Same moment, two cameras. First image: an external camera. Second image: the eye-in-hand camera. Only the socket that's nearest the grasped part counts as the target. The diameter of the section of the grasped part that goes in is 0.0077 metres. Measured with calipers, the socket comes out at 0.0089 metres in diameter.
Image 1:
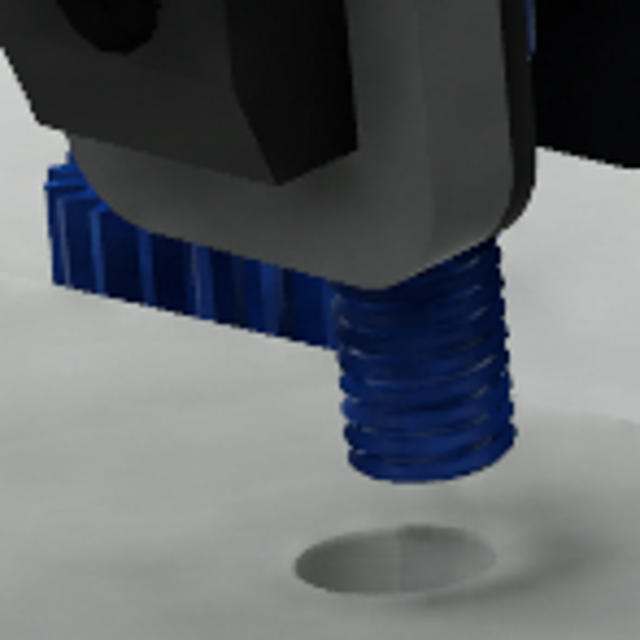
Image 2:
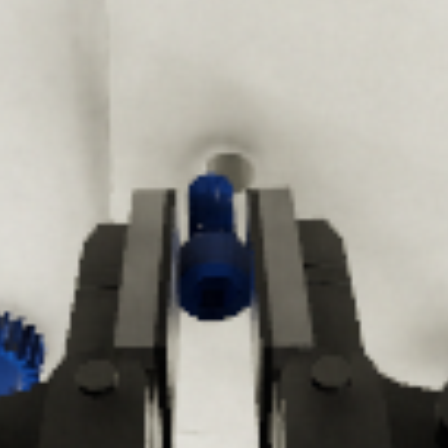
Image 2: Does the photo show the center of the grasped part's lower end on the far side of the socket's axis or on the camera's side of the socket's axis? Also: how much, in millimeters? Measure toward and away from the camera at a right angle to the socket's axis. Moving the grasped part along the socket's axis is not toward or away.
0.3 mm to the far side
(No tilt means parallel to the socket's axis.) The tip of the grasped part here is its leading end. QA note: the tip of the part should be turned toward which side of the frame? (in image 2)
Right
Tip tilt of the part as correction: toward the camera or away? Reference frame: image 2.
As correction, the tip should be tilted 4° toward the camera.
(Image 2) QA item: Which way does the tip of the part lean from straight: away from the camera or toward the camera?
The tip leans 4° away from the camera.
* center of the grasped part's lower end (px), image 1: (431, 448)
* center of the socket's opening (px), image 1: (396, 556)
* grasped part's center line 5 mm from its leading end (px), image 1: (422, 347)
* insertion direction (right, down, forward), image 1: [0.06, 0.95, 0.31]
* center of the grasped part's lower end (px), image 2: (210, 191)
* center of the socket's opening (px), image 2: (228, 175)
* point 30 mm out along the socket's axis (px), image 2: (220, 297)
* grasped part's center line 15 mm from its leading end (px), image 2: (212, 245)
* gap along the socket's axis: 4.3 mm
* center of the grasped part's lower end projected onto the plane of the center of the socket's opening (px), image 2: (211, 175)
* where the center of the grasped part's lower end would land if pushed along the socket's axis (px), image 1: (438, 537)
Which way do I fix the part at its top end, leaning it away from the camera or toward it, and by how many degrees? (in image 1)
Away from the camera, 6°
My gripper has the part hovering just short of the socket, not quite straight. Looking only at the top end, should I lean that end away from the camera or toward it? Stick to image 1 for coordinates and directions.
Away from the camera.
